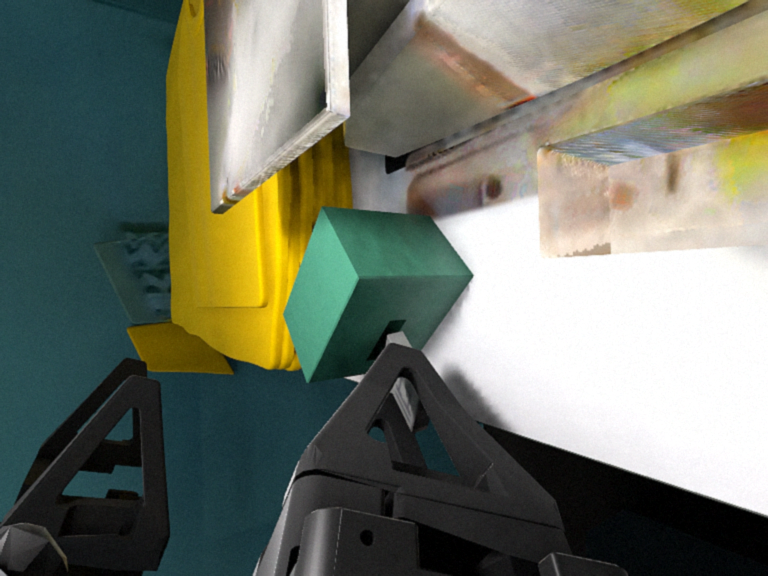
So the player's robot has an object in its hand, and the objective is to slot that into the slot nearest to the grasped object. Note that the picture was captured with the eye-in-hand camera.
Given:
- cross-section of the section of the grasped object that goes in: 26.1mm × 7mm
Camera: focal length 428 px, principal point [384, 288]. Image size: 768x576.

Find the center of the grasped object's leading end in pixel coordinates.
[391, 351]

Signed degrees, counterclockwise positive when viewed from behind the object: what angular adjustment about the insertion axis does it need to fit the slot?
-16

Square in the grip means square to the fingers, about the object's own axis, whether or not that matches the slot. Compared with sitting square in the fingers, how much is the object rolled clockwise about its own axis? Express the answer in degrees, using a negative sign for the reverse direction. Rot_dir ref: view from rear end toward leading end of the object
-16

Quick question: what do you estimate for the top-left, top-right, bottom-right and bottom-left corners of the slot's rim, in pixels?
[389, 320], [406, 319], [382, 358], [365, 360]

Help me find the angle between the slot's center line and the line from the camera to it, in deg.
61

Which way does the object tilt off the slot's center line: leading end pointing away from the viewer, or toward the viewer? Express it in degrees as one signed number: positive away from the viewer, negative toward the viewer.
+6

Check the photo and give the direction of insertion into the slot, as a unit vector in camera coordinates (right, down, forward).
[-0.40, -0.71, 0.58]

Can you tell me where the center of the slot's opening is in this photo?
[385, 340]

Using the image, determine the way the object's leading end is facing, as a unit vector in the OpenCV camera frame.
[-0.37, -0.66, 0.66]

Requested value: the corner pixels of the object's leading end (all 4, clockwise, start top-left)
[386, 334], [402, 330], [395, 367], [381, 370]

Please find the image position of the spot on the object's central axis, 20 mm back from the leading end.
[410, 388]

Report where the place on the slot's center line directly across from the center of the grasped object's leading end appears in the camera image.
[389, 348]

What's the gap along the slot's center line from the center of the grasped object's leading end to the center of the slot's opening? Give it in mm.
4.4 mm
